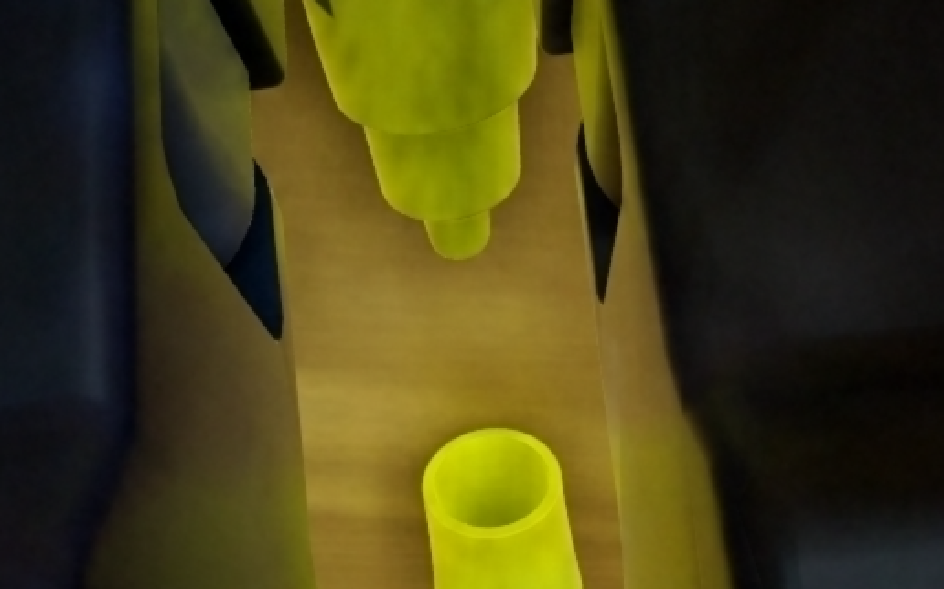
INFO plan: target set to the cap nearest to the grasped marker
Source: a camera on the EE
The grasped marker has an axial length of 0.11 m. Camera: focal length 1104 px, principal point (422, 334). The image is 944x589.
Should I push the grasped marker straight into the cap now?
Yes. It's lined up and straight, so guide it straight in.
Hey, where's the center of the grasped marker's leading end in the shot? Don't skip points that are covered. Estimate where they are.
(463, 256)
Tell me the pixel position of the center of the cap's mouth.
(491, 480)
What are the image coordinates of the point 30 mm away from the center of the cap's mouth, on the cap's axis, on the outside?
(460, 281)
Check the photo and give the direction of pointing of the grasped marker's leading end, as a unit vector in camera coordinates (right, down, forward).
[0.15, 0.70, 0.70]
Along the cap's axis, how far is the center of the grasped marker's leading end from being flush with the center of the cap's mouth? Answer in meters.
0.0346 m
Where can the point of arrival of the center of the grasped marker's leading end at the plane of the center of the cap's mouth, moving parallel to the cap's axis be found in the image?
(498, 493)
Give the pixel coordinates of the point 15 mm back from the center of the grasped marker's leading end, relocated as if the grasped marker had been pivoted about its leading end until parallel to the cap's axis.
(442, 116)
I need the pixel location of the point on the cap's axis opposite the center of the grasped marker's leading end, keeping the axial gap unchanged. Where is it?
(454, 244)
